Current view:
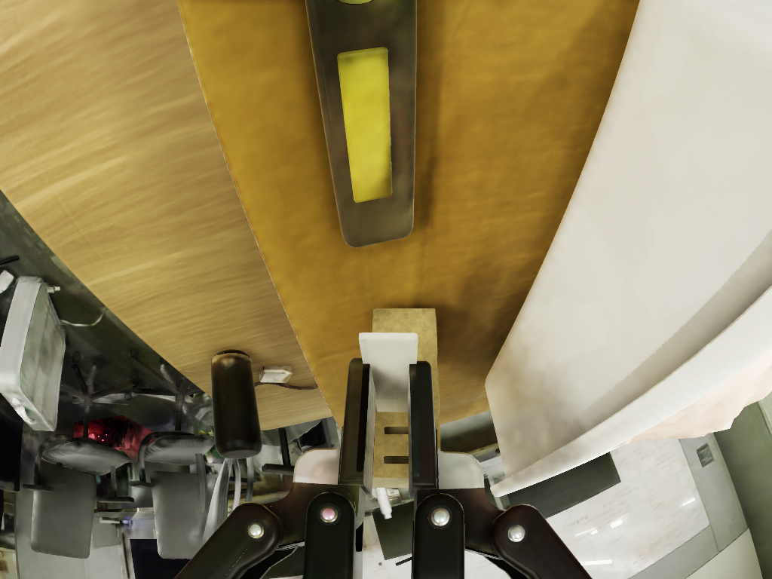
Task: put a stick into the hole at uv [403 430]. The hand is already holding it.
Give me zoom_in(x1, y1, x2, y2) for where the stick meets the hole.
zoom_in(310, 320, 440, 450)
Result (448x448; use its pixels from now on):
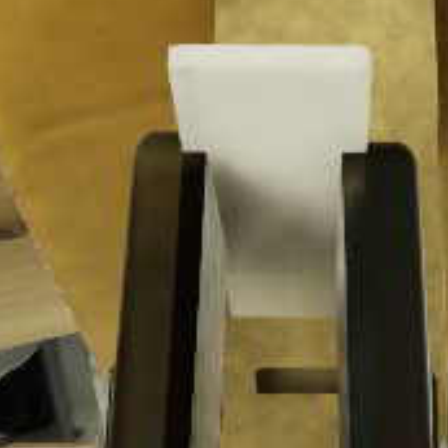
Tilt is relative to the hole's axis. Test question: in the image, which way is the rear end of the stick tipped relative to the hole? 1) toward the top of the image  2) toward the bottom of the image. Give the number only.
1
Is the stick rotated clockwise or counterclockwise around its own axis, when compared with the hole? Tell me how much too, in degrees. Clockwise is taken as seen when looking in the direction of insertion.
0 degrees
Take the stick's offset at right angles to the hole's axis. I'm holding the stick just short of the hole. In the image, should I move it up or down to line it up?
down
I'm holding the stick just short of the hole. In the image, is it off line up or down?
up
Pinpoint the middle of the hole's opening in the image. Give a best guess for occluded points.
(321, 381)
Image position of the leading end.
(286, 312)
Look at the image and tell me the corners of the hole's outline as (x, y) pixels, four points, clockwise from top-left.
(254, 367), (387, 368), (387, 393), (254, 393)
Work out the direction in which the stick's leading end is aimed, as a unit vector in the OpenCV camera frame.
[0.03, 0.61, 0.80]
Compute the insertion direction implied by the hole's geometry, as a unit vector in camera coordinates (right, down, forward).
[0.03, 0.56, 0.83]
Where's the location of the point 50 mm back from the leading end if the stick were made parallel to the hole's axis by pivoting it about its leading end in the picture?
(277, 123)
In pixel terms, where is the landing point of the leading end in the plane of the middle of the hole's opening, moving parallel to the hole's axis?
(288, 362)
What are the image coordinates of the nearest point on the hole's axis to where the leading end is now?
(323, 333)
